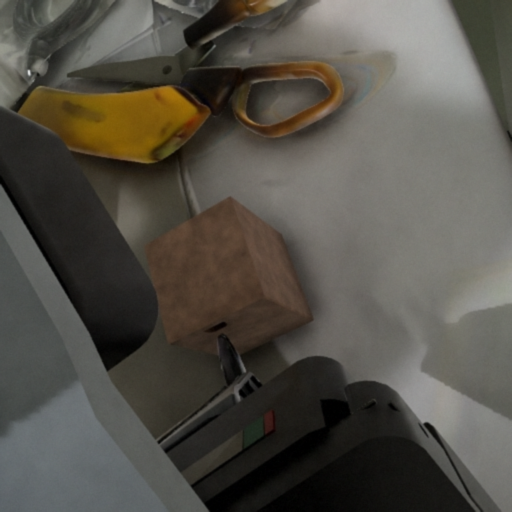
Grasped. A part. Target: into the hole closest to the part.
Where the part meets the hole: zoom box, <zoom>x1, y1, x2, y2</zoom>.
<zoom>170, 300, 270, 400</zoom>
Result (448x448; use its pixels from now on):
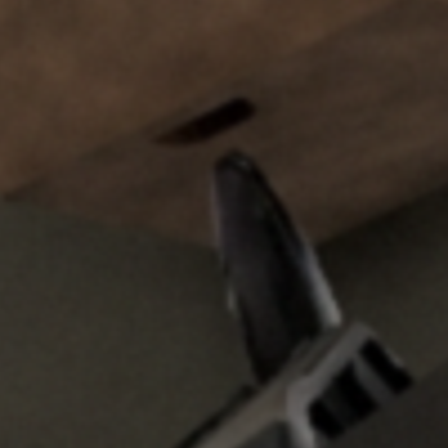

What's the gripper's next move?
Tilt the part's rear end 3° left and 16° to the far side, pivoting on its leading end. Shift the part 1.2 mm left and 3.0 mm to the near side. Then push it straight in.
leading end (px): [237, 163]
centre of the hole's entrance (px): [209, 124]
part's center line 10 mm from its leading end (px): [274, 267]
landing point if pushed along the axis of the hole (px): [228, 132]
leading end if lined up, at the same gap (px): [218, 156]
